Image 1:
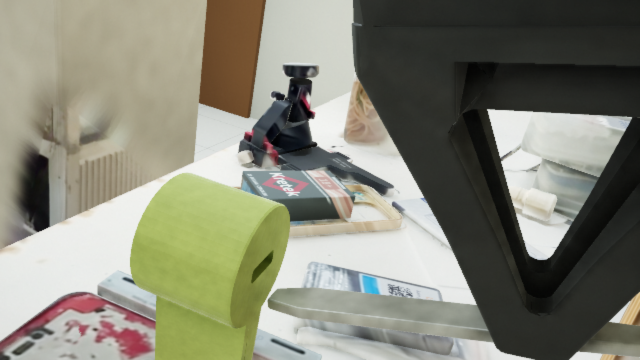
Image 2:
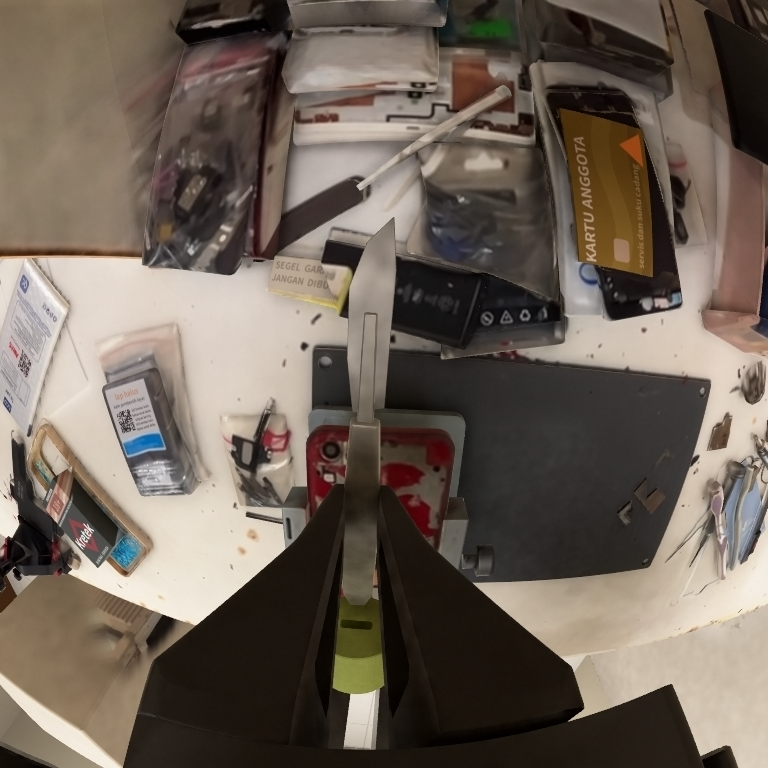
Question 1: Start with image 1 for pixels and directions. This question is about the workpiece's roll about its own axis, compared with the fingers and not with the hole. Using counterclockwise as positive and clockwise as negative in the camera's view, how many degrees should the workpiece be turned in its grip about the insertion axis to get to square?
+4°
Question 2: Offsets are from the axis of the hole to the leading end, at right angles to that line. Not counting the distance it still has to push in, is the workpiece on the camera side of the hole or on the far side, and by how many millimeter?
On the far side, 6 mm.
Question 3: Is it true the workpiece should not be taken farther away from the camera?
Yes
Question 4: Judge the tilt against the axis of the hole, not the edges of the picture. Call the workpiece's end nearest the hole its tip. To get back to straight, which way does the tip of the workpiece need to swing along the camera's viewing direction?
Toward the camera
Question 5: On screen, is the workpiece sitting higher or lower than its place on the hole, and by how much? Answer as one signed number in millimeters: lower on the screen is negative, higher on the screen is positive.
-7 mm
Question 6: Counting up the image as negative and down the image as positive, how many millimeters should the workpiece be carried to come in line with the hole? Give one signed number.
-7 mm
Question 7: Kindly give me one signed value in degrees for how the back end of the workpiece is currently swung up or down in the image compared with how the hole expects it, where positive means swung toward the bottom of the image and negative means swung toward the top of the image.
-13°
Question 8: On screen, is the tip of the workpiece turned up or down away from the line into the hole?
down
